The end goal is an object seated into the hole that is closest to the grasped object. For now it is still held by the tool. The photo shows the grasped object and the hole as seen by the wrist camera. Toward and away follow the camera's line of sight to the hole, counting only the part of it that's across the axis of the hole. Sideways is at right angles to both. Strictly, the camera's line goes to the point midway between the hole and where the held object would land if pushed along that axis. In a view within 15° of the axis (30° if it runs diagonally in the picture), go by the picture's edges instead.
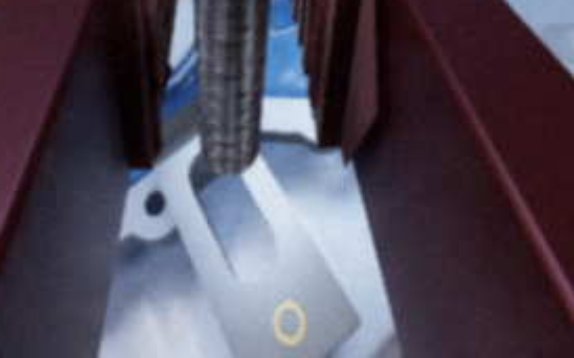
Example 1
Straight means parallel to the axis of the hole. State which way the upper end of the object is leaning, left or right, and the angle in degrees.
Right, 13 degrees

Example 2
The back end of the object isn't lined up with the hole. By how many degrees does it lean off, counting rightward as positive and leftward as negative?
+13°

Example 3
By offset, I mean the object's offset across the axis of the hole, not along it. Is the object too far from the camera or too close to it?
Too close to the camera, by 17.4 mm.

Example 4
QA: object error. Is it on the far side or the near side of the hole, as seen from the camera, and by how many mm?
Near side, 17.4 mm

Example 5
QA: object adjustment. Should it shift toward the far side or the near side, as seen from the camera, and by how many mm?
Far side, 17.4 mm

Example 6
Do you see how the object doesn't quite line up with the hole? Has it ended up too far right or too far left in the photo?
It's ended up too far right.
